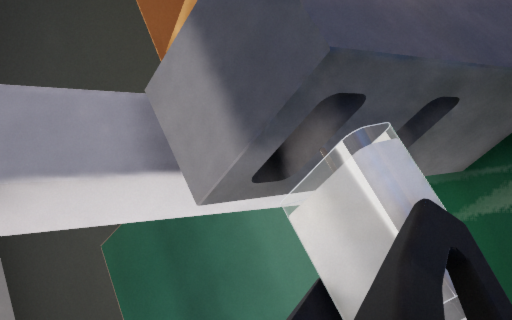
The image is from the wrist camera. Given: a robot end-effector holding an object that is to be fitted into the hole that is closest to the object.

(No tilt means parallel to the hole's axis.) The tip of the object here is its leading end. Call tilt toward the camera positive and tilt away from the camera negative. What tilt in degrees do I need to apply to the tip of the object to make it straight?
-4.4°
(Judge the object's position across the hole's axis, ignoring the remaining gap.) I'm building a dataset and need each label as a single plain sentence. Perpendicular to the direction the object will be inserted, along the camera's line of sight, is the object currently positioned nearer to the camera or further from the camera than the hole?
It is positioned nearer to the camera.
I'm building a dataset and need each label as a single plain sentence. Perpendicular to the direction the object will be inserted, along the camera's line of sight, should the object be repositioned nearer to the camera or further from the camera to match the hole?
It should be repositioned further from the camera.
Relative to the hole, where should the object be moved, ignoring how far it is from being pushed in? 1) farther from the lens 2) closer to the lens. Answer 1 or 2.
1
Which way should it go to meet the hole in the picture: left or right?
Left
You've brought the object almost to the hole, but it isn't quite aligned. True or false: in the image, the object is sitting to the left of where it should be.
False
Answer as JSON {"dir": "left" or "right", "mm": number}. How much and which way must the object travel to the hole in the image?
{"dir": "left", "mm": 2.7}
